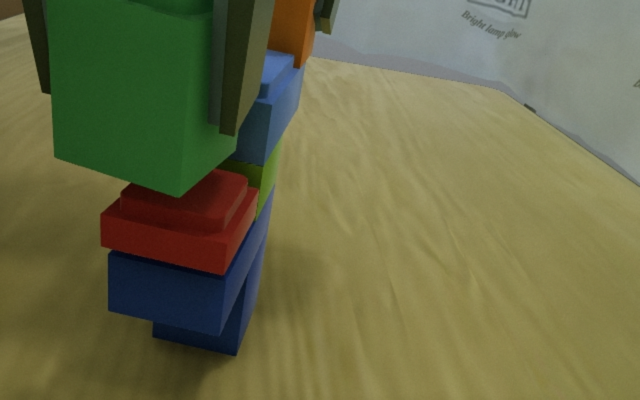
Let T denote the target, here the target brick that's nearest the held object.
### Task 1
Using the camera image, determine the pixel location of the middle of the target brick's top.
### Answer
(188, 184)
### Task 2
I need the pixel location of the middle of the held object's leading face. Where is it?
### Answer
(153, 154)
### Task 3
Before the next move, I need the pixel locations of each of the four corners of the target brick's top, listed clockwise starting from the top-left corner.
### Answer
(114, 194), (160, 154), (251, 175), (222, 219)
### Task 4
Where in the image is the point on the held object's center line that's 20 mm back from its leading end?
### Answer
(157, 77)
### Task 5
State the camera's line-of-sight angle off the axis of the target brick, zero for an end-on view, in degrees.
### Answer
63
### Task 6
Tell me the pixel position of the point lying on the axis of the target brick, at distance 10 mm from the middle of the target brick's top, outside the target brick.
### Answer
(191, 149)
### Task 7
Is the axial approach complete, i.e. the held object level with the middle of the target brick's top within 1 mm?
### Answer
no
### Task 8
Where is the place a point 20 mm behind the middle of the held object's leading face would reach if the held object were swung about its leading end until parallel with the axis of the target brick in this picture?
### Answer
(156, 76)
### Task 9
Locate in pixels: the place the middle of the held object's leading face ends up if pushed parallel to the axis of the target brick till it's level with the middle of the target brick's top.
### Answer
(152, 179)
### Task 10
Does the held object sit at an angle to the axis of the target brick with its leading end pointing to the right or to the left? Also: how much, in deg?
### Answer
1 degree left
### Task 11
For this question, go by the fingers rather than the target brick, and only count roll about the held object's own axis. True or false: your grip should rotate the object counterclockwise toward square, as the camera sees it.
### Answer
True
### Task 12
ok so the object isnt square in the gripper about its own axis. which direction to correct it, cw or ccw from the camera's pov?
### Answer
ccw
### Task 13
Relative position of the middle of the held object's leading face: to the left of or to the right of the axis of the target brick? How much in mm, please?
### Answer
9.3 mm left
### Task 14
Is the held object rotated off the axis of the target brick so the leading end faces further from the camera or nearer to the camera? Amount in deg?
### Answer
2 degrees further
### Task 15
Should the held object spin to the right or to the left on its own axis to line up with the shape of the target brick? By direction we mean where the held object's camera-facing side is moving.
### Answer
right
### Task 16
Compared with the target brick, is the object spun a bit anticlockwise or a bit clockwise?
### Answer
clockwise
